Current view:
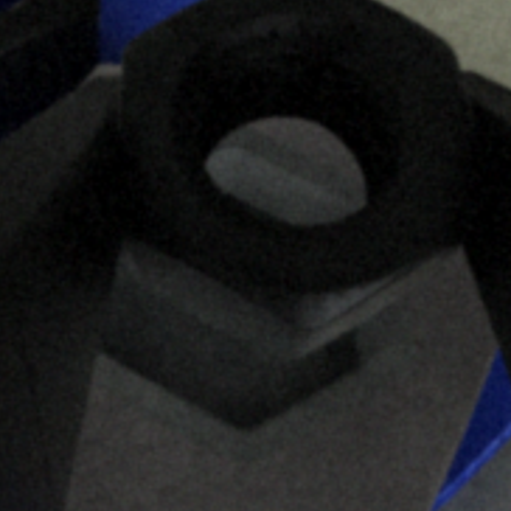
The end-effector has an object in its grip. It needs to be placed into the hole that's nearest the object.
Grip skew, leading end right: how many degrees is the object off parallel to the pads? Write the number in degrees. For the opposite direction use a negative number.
0

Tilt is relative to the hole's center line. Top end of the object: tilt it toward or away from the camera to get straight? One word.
away

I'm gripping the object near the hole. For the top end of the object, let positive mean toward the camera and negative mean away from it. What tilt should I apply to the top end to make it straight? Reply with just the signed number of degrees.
-11

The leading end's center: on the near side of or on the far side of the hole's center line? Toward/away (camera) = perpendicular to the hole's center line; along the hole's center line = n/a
far side
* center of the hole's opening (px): (238, 277)
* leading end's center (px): (280, 201)
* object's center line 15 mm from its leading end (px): (290, 162)
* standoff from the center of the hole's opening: 18.9 mm
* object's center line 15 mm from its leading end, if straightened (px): (297, 144)
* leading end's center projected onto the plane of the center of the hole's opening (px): (261, 258)
